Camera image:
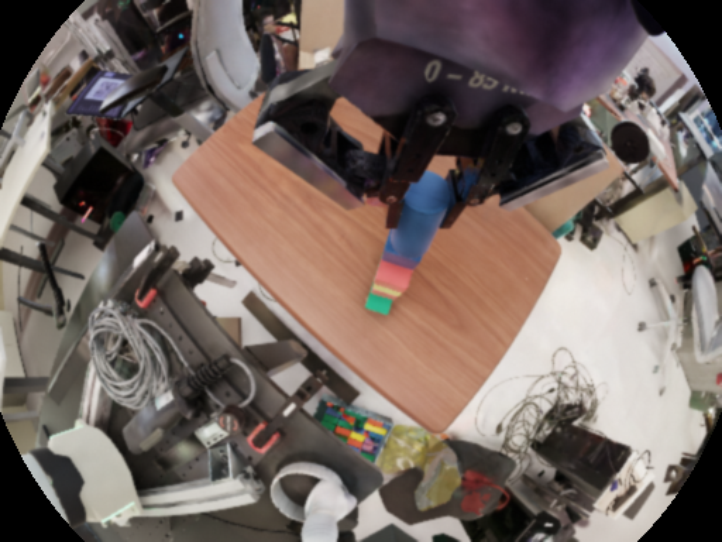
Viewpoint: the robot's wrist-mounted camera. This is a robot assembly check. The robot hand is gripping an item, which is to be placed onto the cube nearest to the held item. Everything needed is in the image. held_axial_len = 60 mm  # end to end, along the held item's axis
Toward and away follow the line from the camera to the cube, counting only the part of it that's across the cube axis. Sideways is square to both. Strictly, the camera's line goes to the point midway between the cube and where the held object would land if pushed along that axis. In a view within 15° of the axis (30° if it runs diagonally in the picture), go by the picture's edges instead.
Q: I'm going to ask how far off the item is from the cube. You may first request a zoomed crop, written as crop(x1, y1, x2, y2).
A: crop(310, 120, 460, 270)
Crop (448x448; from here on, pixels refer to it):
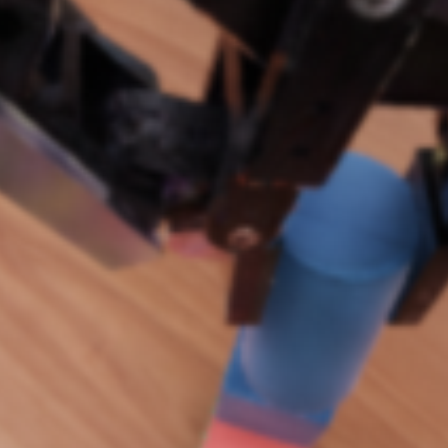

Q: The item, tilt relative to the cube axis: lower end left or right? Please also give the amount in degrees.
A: Right, 4°

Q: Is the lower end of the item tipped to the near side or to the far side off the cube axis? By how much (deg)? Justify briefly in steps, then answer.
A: Lower end at (301, 359)
50 mm back along its center line: (337, 243)
If it were straight, that would be at (345, 273)
The difference has a component of 24.1 px to the far side
At about 4.54 px/mm, that's 24.1 / 4.54 = 5.3 mm
Its rear end leans asin(5.3 / 50) = 6° that way, so its lower end points to the near side
=> Near side, 6°

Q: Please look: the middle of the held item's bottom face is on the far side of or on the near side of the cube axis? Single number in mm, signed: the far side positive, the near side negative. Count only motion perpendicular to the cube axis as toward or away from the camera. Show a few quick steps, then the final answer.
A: Lower end at (301, 359), cube at (292, 355)
Gap along the axis ≈ 7.8 mm
Pushed straight on, it lands at (296, 369)
Its miss has a component of 11.1 px to the near side
Scale that way ≈ 3.63 px/mm
Offset = 11.1 / 3.63 = 3.1 mm
=> -3.1

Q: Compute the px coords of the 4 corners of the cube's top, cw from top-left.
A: (252, 287), (360, 323), (332, 426), (219, 389)

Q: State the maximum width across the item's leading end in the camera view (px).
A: 120 px

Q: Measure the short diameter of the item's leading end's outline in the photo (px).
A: 107 px

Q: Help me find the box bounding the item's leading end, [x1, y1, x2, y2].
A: [240, 307, 360, 416]

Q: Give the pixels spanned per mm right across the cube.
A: 3.9

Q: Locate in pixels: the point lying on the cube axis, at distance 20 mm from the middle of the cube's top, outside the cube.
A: (305, 326)

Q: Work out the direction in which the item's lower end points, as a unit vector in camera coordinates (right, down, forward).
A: [0.03, 0.34, 0.94]
